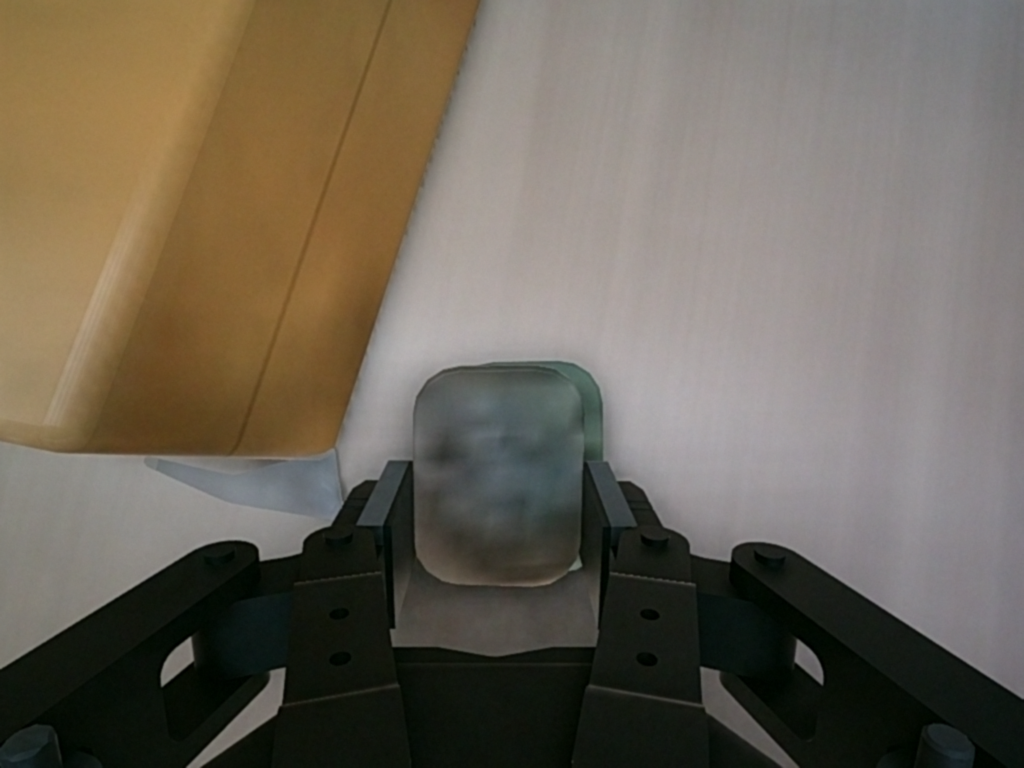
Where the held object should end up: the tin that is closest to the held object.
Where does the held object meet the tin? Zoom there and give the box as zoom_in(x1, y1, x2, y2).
zoom_in(280, 260, 750, 730)
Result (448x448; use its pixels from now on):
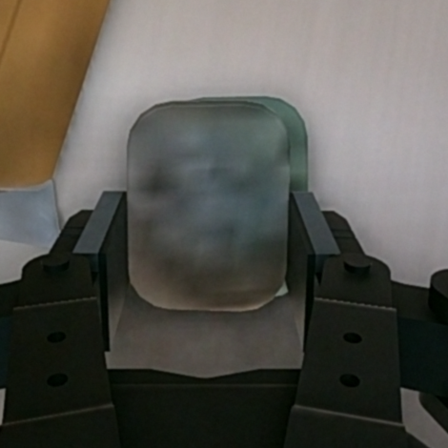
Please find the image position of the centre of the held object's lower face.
(207, 205)
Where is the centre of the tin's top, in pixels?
(235, 194)
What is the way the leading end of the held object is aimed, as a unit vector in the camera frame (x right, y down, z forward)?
[-0.01, -0.19, 0.98]
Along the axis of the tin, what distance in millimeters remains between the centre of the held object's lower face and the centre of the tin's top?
Unclear when looking along the axis: probably 5 to 22 mm. A look from the side would help.
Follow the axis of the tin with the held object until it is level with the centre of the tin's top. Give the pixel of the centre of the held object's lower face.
(207, 204)
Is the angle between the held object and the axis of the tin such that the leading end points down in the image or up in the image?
up
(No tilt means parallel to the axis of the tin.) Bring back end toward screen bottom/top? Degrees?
Toward screen top, 19°
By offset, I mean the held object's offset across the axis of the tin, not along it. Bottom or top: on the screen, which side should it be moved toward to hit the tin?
top
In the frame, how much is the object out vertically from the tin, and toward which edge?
2.6 mm, toward the bottom edge
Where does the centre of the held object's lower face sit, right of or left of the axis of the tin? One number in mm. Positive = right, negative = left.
-7.3
